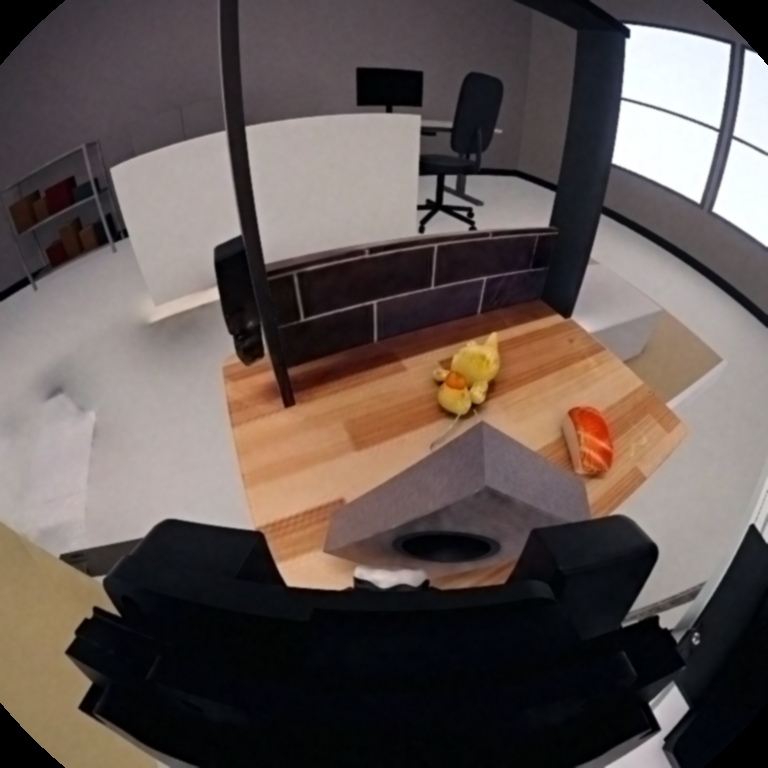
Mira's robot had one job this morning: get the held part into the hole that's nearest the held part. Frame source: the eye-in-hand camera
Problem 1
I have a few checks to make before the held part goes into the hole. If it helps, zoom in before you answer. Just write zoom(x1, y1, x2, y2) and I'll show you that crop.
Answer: zoom(240, 400, 530, 690)
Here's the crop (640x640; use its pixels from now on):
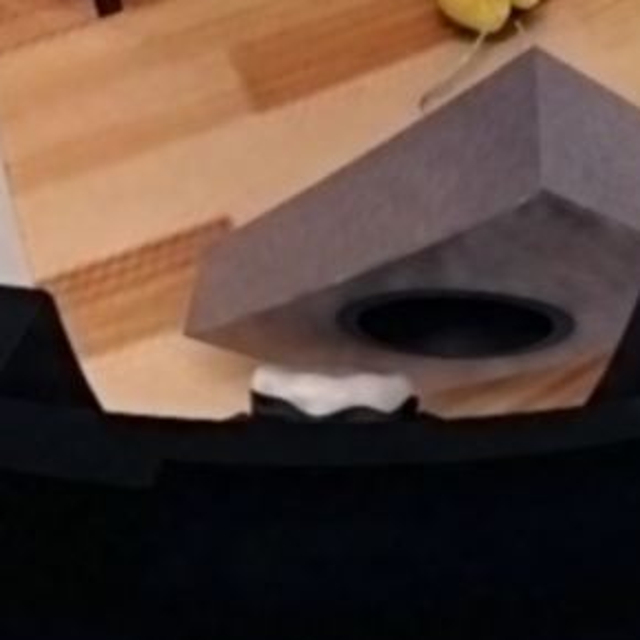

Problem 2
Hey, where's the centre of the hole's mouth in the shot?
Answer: [454, 328]

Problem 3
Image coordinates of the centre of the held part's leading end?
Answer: [334, 367]

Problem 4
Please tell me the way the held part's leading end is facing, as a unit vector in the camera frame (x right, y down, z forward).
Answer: [0.04, -0.88, 0.47]

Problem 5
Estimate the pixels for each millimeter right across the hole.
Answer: 5.2

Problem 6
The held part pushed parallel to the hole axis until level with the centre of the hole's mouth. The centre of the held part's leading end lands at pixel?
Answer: [338, 337]

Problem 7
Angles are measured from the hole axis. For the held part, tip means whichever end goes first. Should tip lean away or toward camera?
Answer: away

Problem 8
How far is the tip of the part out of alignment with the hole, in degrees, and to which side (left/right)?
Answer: 4 degrees, left

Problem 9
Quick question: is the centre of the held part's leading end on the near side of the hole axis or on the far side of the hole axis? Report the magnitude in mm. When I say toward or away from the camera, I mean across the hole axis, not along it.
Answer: 12.2 mm to the far side

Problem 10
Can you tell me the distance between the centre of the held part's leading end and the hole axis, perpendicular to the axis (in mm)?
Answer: 25.9
